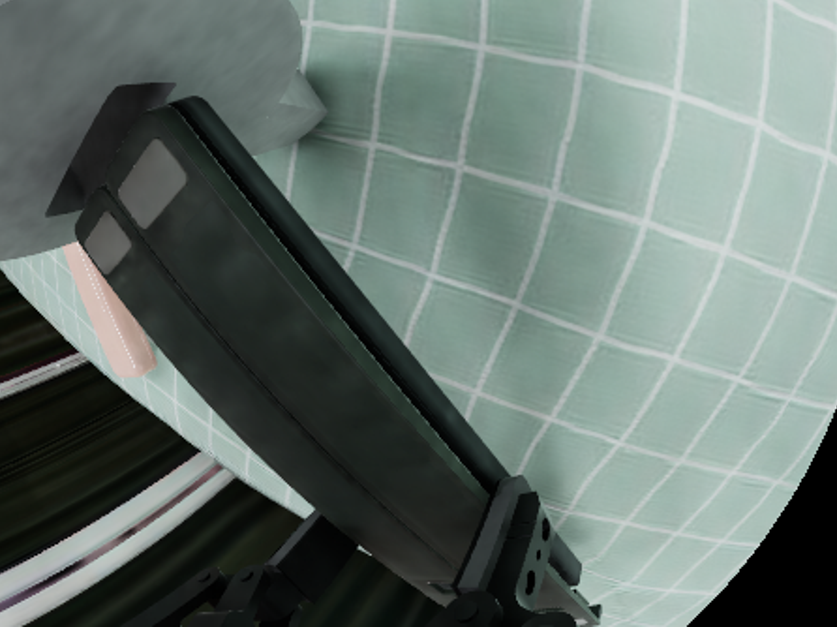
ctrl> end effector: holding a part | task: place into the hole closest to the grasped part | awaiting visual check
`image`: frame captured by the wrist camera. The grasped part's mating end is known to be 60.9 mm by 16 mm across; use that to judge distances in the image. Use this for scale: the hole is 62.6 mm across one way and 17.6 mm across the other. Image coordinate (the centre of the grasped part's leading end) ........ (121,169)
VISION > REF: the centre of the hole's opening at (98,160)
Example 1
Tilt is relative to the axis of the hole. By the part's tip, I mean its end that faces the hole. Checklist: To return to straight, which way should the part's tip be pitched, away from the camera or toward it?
The tip should be pitched 5.9° away from the camera.
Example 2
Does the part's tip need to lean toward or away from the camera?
It needs to lean away from the camera.
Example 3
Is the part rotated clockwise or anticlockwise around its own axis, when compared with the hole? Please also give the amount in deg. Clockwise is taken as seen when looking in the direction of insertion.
Anticlockwise, 1.9 degrees
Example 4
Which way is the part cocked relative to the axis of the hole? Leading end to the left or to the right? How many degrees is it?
Left, 10.5 degrees
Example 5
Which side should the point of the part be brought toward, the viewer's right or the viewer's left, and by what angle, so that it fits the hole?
The viewer's right, 10.5°
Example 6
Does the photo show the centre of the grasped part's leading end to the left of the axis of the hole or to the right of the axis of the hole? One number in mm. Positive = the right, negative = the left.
4.7
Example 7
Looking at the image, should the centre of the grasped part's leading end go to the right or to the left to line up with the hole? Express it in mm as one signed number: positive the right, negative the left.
-4.7
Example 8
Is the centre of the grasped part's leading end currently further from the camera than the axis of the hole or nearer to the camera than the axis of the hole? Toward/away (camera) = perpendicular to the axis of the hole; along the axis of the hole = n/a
Nearer
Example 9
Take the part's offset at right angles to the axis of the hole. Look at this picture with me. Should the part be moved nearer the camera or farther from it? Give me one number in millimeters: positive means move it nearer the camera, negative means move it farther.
-3.5 mm
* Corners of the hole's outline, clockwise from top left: (115,83), (178,82), (89,208), (42,219)
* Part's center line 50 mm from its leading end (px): (241,324)
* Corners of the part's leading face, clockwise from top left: (144,104), (192,89), (108,209), (70,229)
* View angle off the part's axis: 73.3 degrees
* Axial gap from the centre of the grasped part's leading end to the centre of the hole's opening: 6.8 mm
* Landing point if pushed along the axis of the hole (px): (111,147)
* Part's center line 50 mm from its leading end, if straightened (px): (213,346)
